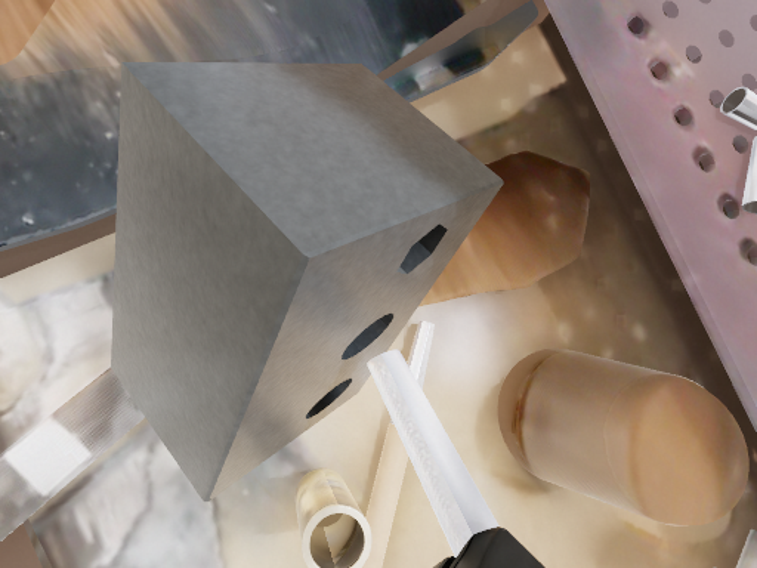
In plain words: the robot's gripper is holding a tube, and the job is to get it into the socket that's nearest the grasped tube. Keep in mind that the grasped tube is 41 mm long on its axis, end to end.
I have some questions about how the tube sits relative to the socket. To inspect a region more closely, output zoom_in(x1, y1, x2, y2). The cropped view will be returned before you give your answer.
zoom_in(200, 238, 530, 568)
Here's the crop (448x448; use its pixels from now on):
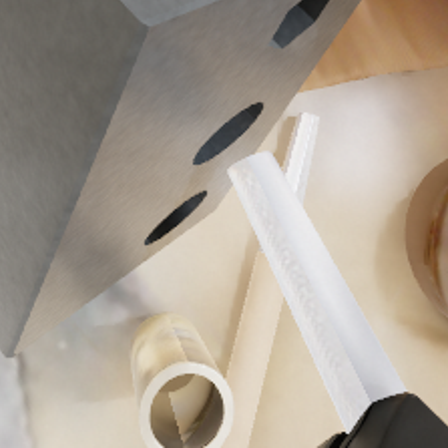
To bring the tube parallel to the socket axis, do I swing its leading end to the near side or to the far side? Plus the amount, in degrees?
Near side, 8 degrees
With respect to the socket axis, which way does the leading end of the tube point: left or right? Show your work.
Leading end at (249, 161)
20 mm back along its center line: (328, 316)
If it were straight, that would be at (366, 287)
The difference has a component of 46.5 px left
At about 8.98 px/mm, that's 46.5 / 8.98 = 5.2 mm
Its rear end leans asin(5.2 / 20) = 15° that way, so its leading end points right
=> Right
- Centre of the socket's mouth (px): (229, 133)
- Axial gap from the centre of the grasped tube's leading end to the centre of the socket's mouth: 4.8 mm
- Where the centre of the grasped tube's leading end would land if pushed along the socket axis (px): (223, 133)
